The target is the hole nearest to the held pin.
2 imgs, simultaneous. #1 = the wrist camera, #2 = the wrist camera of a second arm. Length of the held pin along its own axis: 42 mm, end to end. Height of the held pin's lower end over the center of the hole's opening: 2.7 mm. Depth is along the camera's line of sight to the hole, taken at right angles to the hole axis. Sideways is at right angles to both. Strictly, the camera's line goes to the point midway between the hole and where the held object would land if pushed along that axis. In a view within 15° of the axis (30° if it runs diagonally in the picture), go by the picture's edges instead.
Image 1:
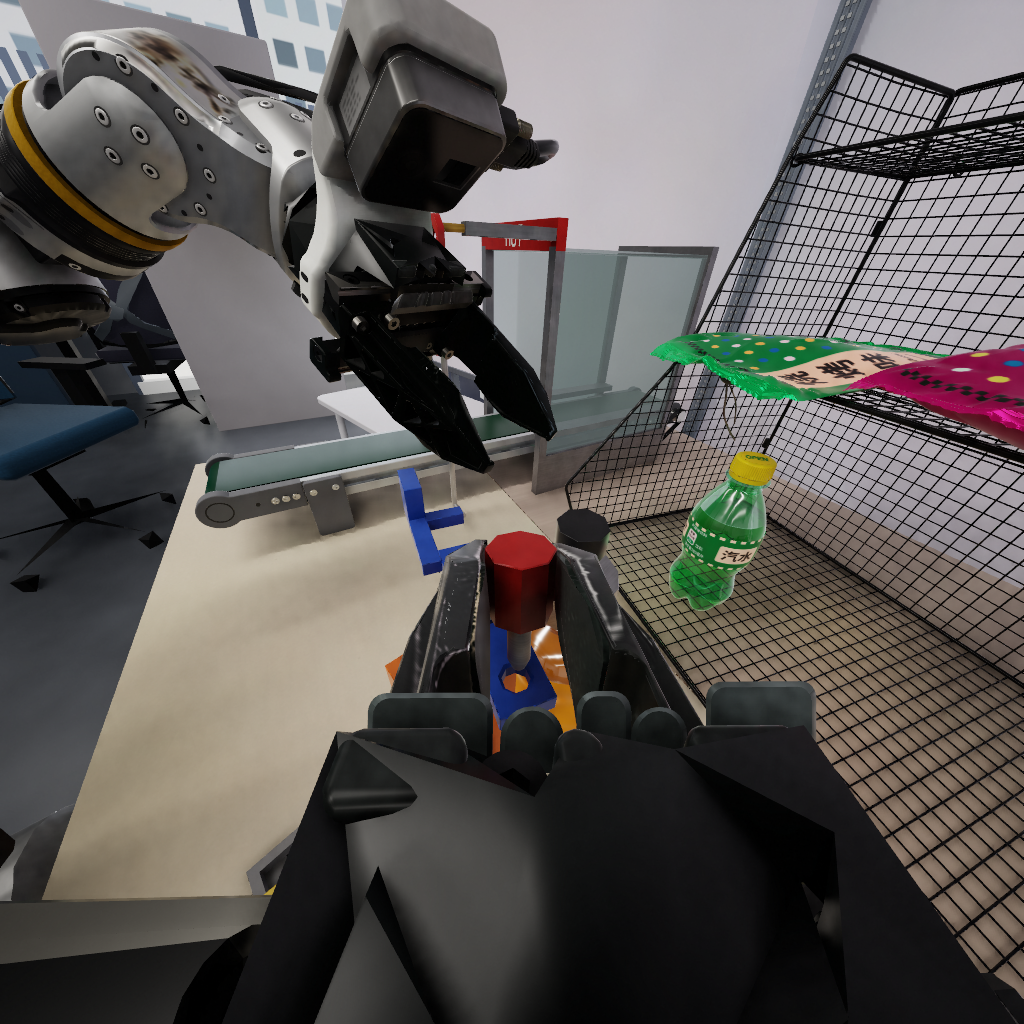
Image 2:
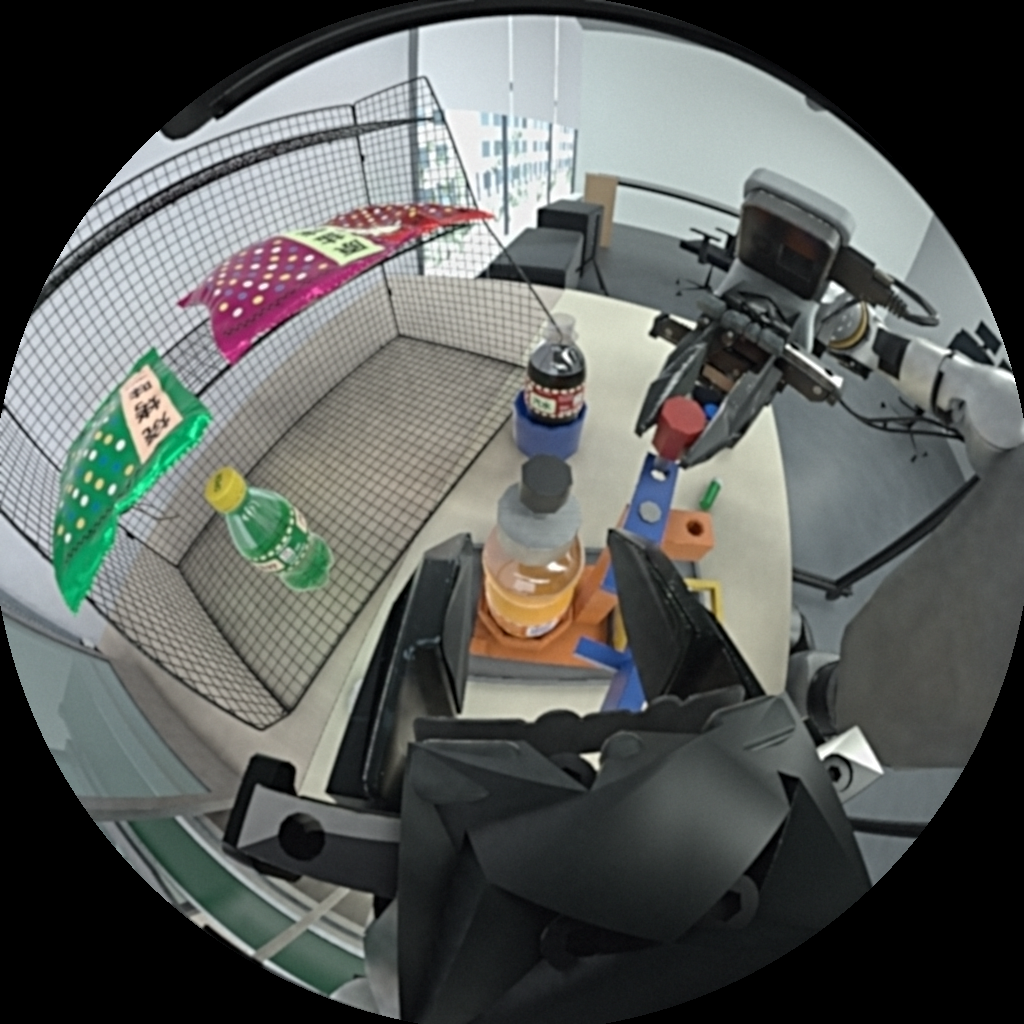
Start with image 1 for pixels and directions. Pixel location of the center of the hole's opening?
[516, 676]
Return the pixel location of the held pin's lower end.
[518, 665]
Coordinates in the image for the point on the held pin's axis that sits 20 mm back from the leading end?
[519, 614]
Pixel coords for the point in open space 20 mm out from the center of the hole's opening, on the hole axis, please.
[518, 636]
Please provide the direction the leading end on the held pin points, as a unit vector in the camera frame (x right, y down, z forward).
[-0.01, 0.90, 0.44]
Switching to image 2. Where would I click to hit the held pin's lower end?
[659, 469]
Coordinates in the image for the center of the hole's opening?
[660, 471]
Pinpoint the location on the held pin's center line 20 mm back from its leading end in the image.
[670, 446]
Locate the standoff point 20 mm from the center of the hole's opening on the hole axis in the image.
[674, 444]
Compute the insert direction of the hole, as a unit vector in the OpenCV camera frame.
[0.01, 0.51, 0.86]
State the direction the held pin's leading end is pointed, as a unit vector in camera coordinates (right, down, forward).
[0.11, 0.39, 0.91]
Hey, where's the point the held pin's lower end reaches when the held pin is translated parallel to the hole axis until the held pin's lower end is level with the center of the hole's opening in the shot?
[657, 472]
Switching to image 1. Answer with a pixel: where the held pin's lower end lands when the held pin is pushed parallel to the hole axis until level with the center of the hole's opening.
[518, 670]
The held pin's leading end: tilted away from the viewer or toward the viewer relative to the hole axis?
toward
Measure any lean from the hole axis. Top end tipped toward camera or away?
away
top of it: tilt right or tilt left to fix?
right
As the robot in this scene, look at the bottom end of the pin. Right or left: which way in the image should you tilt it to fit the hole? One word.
left
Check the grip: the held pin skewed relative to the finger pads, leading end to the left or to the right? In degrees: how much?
1.3 degrees right
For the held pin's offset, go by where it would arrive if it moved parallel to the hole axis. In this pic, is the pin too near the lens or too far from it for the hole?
Too far
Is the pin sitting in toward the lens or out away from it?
out
